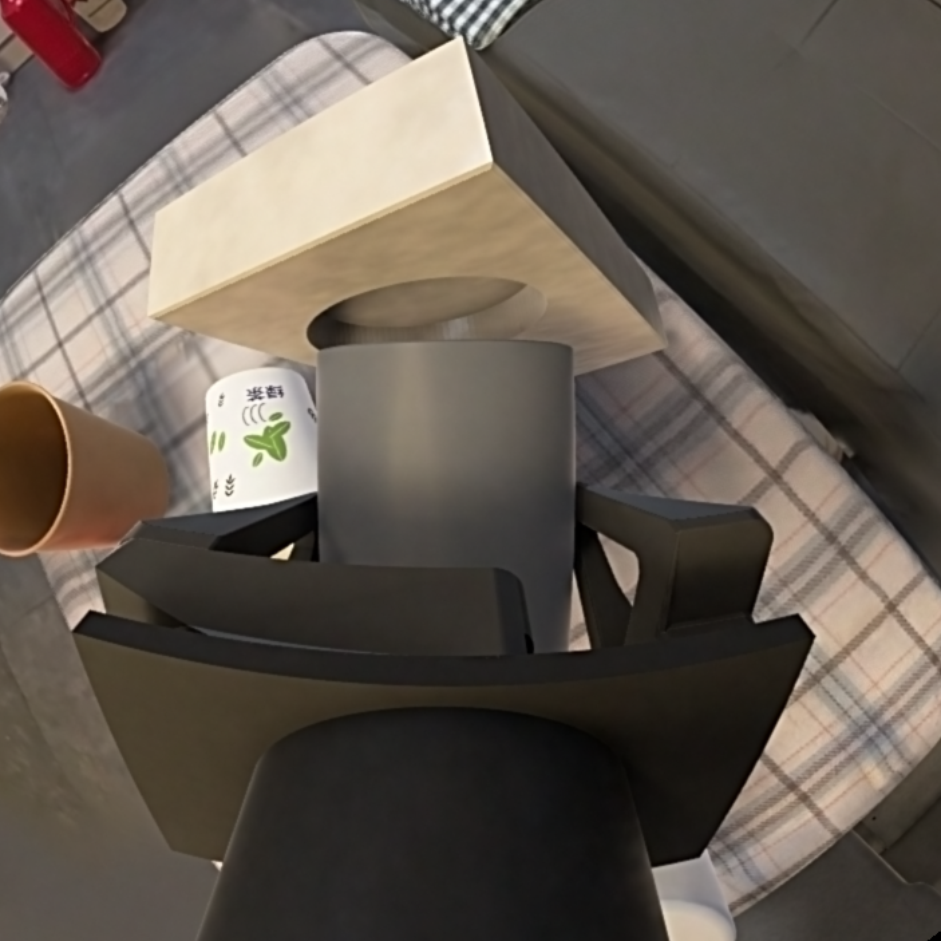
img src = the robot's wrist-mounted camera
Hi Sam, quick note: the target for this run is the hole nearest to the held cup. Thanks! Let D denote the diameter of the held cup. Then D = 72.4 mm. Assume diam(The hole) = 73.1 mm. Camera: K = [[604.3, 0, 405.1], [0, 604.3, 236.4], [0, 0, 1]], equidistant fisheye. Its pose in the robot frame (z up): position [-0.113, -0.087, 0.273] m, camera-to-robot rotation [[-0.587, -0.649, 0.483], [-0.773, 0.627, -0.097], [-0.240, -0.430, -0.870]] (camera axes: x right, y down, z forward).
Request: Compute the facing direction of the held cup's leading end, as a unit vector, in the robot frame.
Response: [0.76, -0.62, 0.17]
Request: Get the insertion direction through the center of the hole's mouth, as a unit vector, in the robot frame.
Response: [0.86, -0.51, 0.00]
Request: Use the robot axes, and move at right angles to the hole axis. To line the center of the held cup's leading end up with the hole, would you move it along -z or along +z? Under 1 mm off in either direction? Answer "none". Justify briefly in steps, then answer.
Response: Move right ≈ -3.9 mm, along [-0.50, -0.85, -0.15]
Move to the far side ≈ 7.9 mm, along [0.08, 0.13, -0.99]
z: -3.9 × -0.15 + 7.9 × -0.99 = -7.2 mm
=> -z
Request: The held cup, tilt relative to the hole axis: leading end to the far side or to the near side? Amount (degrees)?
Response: 11 deg to the near side
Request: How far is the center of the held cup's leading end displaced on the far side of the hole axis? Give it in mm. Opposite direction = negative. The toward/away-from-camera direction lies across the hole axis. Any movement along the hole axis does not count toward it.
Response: -7.9
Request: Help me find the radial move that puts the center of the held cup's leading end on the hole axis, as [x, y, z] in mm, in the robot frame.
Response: [2.6, 4.3, -7.2]
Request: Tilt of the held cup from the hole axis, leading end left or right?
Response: Right
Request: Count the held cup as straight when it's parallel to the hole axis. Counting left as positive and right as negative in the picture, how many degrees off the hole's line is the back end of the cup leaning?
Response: 7°
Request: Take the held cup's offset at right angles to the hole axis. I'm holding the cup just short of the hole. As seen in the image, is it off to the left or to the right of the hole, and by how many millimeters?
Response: To the right, 3.9 mm
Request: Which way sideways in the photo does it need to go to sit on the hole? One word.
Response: left
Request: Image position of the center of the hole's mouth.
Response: (427, 327)
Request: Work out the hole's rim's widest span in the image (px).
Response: 242
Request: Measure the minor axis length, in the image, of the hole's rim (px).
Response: 81
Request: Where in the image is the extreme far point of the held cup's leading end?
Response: (447, 364)
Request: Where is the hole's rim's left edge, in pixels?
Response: (309, 342)
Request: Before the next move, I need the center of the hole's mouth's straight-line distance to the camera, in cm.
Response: 18.4 cm
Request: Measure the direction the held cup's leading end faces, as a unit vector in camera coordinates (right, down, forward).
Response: [-0.01, -0.96, 0.29]
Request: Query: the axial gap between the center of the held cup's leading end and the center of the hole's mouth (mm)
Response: 11.5
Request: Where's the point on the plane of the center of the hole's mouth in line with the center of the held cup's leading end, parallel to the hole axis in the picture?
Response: (439, 316)
